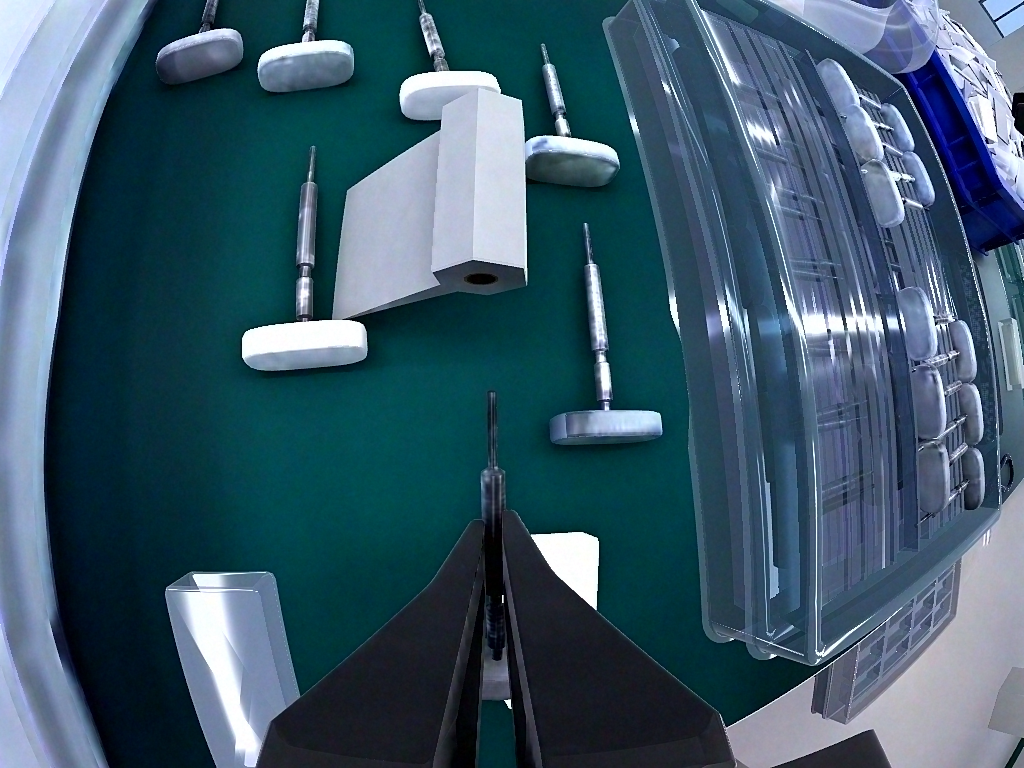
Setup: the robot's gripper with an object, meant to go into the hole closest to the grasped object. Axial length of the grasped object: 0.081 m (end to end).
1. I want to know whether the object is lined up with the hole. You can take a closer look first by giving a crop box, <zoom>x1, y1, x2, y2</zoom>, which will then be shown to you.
<zoom>340, 250, 640, 550</zoom>
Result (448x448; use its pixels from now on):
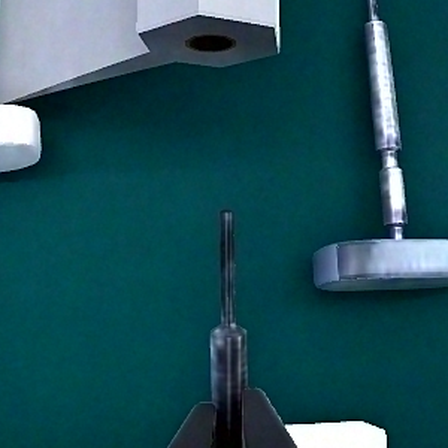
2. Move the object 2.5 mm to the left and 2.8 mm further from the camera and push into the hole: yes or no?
No. That move goes the wrong way. Tilt the object's tail end 13 deg nearer to the camera, pivoting on its leading end. Move the object 2.5 mm to the left and 2.8 mm nearer to the camera. Then slide it straight in.
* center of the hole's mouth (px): [210, 43]
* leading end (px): [226, 209]
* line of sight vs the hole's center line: 69 deg
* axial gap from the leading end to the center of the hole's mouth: 25.2 mm
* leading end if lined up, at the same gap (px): [209, 207]
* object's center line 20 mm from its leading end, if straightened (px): [227, 343]
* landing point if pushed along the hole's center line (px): [227, 50]
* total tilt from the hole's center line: 13 deg
